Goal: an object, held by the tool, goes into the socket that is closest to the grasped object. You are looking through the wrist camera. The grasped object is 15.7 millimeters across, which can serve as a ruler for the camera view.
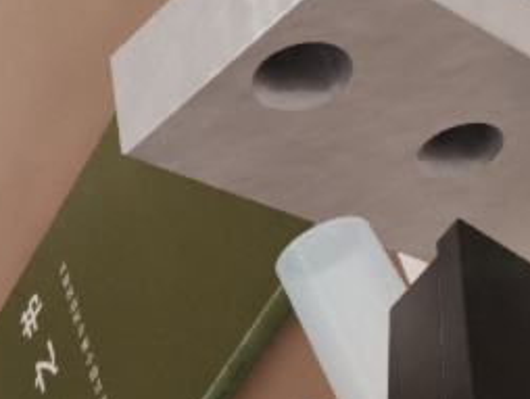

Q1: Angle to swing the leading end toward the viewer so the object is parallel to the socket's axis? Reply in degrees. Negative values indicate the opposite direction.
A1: -3

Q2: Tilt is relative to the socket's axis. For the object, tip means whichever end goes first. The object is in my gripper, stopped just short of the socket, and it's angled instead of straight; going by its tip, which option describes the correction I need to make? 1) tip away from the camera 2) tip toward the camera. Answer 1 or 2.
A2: 1

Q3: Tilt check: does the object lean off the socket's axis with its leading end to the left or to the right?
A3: left

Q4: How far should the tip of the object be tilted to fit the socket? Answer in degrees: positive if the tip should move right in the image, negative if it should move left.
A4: +12°

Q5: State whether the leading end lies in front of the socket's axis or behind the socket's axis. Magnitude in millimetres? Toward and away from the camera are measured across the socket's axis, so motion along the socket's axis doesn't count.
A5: behind, 0.4 mm
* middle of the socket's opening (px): (302, 77)
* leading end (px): (323, 249)
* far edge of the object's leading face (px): (329, 271)
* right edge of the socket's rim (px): (352, 63)
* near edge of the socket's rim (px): (293, 44)
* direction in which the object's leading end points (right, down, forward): [-0.39, -0.68, 0.63]

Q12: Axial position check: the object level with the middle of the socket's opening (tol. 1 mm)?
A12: no
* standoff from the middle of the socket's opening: 31.7 mm
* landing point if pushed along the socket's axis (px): (279, 84)
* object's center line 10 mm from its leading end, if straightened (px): (339, 311)
